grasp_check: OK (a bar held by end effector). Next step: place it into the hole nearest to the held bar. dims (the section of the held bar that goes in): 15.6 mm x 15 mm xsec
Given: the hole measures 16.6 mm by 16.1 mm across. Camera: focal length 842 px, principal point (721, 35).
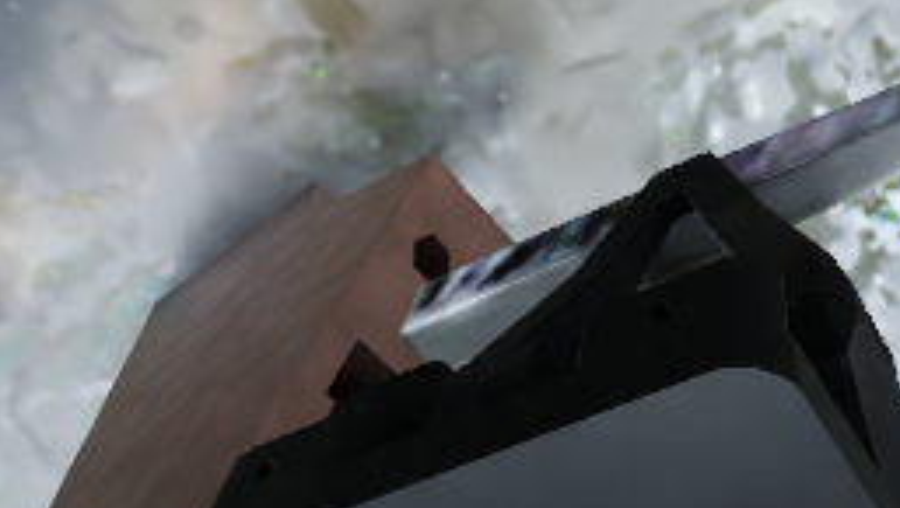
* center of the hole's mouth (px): (364, 384)
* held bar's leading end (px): (427, 330)
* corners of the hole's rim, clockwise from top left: (357, 337), (400, 376), (371, 434), (325, 393)
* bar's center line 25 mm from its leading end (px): (520, 290)
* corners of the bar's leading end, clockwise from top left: (417, 284), (455, 326), (436, 377), (395, 333)
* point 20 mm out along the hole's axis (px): (424, 360)
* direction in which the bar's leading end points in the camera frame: [-0.89, 0.42, 0.19]
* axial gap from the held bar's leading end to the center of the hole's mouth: 32.2 mm
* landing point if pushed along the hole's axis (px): (327, 372)
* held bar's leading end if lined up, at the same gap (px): (462, 344)
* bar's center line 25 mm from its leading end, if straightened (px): (512, 293)
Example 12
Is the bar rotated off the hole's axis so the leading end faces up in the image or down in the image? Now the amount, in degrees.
0 degrees
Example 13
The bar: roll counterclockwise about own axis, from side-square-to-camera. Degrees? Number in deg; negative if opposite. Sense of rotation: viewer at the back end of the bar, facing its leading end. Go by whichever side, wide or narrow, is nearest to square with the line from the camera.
34
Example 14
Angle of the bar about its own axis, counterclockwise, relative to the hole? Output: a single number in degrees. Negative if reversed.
0
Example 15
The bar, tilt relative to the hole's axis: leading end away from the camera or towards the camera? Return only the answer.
towards
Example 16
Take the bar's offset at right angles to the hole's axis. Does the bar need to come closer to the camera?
No.
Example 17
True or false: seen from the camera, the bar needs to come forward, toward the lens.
False
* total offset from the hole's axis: 11.1 mm
